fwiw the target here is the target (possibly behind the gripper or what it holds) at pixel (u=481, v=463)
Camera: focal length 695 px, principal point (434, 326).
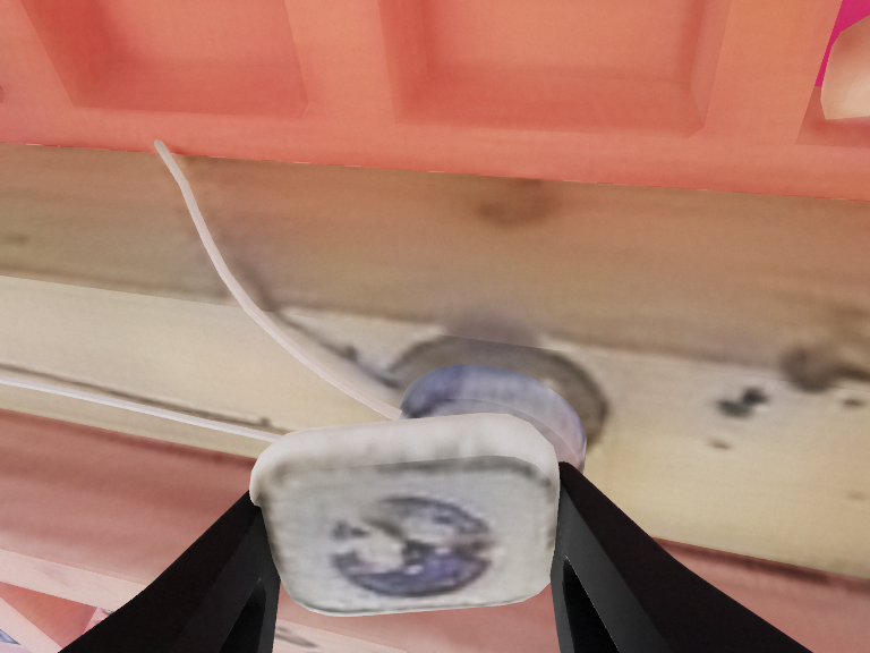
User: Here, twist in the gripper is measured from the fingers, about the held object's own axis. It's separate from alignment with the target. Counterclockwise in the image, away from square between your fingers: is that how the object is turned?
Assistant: Yes
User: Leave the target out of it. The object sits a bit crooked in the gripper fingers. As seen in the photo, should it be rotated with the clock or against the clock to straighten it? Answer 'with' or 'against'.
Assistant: with
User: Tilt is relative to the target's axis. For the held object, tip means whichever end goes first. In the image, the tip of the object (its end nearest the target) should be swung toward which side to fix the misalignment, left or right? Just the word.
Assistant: right
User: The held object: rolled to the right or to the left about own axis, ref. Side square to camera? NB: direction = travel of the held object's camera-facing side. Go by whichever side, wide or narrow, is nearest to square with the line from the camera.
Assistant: Left
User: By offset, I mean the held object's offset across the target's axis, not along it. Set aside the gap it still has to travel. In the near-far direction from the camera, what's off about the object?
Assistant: It's too near the camera.
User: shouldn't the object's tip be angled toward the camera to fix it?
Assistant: yes
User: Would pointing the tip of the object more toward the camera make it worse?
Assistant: No
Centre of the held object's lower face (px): (412, 493)
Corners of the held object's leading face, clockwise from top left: (254, 426), (542, 401), (544, 550), (306, 568)
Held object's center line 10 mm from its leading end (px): (411, 546)
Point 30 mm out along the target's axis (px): (442, 628)
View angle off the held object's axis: 50 degrees
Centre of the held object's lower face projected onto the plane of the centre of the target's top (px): (431, 430)
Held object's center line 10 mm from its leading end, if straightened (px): (394, 550)
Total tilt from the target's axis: 18 degrees
